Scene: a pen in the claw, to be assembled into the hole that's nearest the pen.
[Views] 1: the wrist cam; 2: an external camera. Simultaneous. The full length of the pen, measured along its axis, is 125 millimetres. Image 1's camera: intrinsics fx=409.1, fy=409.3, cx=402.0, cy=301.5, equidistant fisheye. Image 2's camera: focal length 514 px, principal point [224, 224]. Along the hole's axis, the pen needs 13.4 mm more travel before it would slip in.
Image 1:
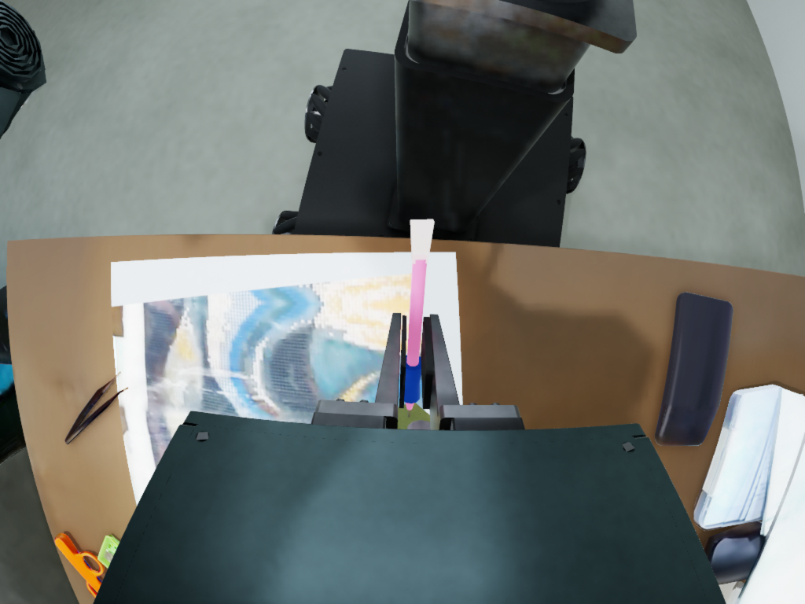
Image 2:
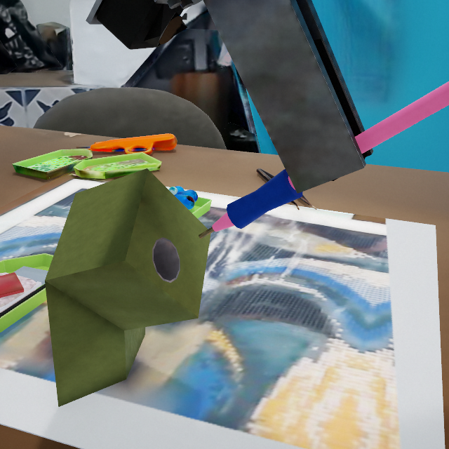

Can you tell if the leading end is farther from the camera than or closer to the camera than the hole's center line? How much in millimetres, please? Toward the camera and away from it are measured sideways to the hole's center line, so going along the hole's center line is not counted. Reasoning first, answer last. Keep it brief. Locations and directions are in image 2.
Image 2: leading end at [200, 236], hole at [166, 259]
Image 1: leading end at [408, 416], hole at [421, 429]
Let g be the gap along the axis, d the offset away from image 2's camera, and s the offset downward in image 2
s ≈ -5.9 mm
In image 2 it looks 15.2 mm out along the axis: 0.81 g + 0.58 d + 0.01 s = 15.2
In image 1 it looks -8.5 mm across the axis (right is positive): -0.98 d + 0.18 s = -8.5
Solving: g = 13.4 mm, d = 7.6 mm
Answer: Farther, 7.6 mm
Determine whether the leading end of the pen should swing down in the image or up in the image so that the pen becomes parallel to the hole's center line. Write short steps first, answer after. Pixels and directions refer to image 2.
Leading end at [200, 236]
50 mm back along its center line: [302, 177]
If it were straight, that would be at [316, 206]
The difference has a component of 31.4 px up in the image
At about 2.8 px/mm, that's 31.4 / 2.8 = 11.2 mm
Its back end leans asin(11.2 / 50) = 13° that way, so its leading end points down in the image
Answer: Up
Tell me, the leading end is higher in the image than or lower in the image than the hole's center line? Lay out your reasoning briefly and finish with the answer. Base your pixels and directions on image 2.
Leading end at [200, 236], hole at [166, 259]
Gap along the axis ≈ 13.4 mm
Pushed straight in, it lands at [173, 243]
Its miss has a component of 14.3 px up in the image
Scale that way ≈ 2.44 px/mm
Offset = 14.3 / 2.44 = 5.9 mm
Answer: Higher
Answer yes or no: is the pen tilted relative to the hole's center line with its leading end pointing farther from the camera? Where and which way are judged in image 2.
Yes
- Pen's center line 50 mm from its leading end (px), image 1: [413, 356]
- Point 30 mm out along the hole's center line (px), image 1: [425, 390]
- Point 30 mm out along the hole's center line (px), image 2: [230, 244]
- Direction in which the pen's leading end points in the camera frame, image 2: [-0.75, 0.43, 0.50]
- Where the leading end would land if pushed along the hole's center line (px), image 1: [407, 432]
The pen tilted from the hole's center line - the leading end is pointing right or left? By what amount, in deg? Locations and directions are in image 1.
Left, 1°
